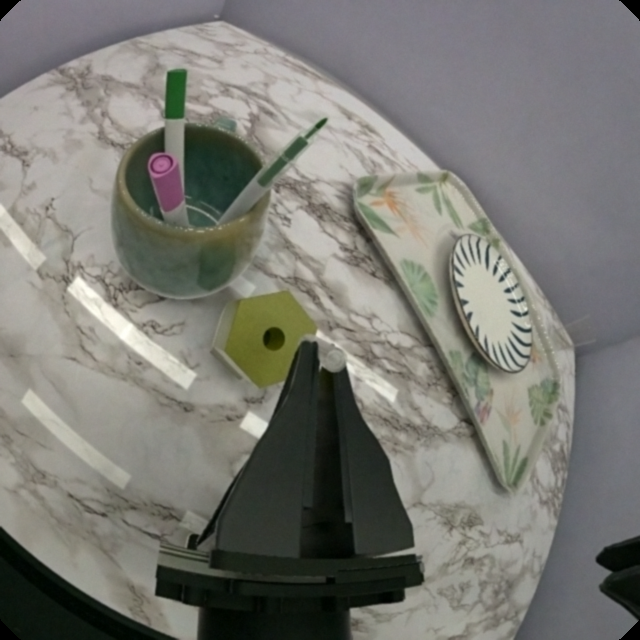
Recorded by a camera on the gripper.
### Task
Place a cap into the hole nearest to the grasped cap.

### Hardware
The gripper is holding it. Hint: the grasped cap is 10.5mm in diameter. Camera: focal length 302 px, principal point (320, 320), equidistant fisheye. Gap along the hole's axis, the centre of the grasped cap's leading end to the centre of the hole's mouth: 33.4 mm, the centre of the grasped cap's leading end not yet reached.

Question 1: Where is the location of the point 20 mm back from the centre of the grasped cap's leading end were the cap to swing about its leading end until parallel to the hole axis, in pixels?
(330, 347)
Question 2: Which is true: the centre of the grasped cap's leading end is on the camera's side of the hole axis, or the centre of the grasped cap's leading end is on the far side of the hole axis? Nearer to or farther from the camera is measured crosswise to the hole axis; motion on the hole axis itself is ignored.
far side
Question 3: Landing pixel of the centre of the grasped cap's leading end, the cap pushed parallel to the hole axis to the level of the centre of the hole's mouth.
(281, 340)
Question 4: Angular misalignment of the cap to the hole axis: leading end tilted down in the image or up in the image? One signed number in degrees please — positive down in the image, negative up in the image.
-6
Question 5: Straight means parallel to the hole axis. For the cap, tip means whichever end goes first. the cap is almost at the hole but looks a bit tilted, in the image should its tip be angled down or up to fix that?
its tip should be angled down.
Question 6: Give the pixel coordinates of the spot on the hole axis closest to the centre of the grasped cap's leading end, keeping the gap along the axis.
(299, 342)
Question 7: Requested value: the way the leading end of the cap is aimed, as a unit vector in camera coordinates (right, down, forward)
[-0.27, -0.06, 0.96]
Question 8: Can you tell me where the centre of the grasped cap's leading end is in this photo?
(308, 344)
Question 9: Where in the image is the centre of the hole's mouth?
(274, 338)
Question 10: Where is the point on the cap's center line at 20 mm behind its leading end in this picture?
(319, 351)
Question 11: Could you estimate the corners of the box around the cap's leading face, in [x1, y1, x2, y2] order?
[297, 333, 319, 355]
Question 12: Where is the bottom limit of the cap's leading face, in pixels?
(306, 355)
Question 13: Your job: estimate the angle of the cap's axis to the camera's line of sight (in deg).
16
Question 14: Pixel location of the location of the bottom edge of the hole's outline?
(272, 350)
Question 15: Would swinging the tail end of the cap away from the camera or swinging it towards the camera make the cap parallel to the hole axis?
away
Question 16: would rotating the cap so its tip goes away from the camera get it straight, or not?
no
